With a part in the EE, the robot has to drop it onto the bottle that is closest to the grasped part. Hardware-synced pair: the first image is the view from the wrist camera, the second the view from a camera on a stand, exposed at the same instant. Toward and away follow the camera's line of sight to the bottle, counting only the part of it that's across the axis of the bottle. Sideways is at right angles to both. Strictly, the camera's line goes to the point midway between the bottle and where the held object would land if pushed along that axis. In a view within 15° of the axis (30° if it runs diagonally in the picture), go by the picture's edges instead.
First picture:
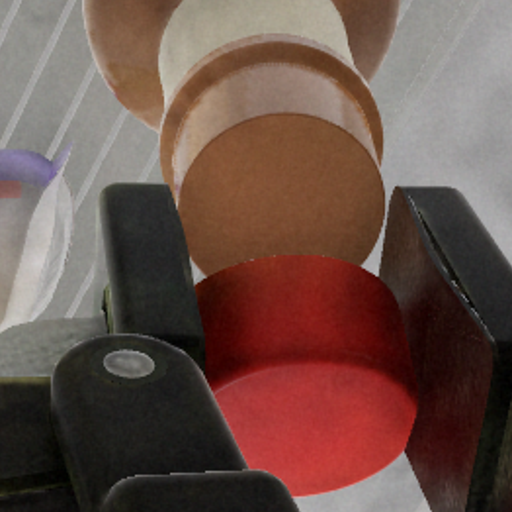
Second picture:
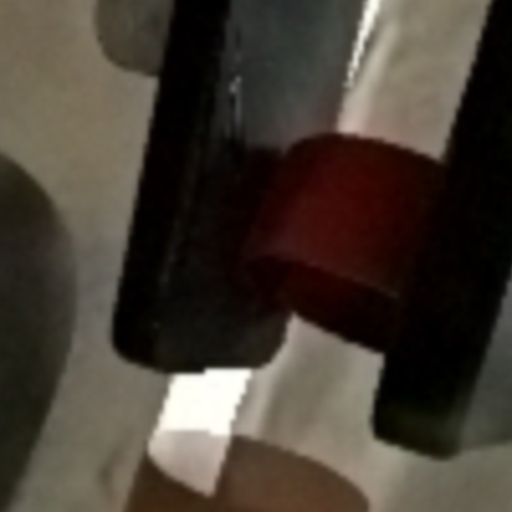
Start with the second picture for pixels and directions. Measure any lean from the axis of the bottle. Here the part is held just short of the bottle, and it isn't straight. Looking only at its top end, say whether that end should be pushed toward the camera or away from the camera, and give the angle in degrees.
Toward the camera, 24°

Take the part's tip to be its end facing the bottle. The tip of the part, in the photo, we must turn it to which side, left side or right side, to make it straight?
right

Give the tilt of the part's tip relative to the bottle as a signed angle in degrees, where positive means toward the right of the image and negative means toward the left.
-7°

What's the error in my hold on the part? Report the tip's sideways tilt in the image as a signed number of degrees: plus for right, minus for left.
-7°

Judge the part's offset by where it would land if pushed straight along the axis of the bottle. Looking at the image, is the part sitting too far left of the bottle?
No

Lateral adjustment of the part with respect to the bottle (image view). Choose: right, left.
Left

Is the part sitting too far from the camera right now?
Yes

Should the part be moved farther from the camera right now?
No
